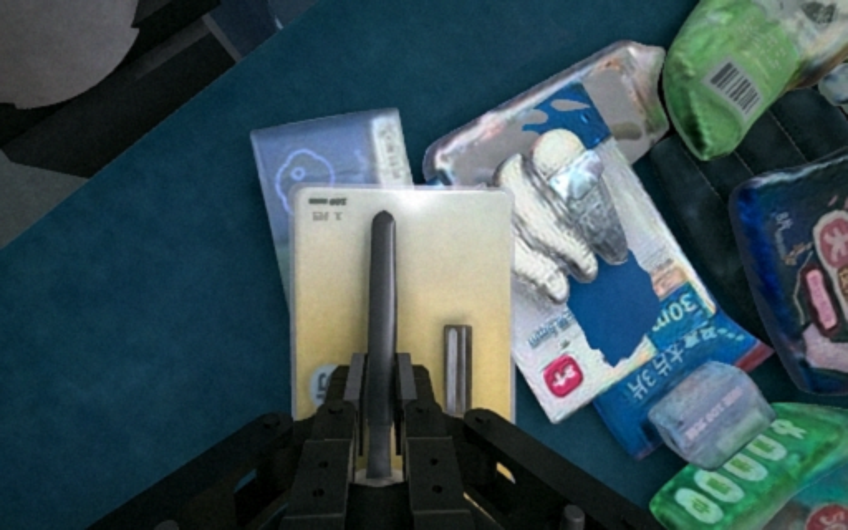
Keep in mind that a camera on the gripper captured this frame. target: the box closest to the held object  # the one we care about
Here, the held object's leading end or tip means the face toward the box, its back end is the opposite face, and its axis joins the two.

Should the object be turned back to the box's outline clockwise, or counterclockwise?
counterclockwise

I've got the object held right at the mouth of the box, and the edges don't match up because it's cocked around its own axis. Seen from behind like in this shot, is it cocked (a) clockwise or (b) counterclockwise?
a

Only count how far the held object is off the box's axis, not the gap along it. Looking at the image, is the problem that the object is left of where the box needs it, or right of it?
It's right of it.

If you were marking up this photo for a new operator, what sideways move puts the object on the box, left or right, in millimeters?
Left, 12.3 mm

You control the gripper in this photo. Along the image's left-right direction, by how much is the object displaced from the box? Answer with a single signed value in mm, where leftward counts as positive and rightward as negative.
-12.3 mm

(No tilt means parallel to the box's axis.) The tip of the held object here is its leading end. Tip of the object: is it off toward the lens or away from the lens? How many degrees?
Away from the lens, 4°
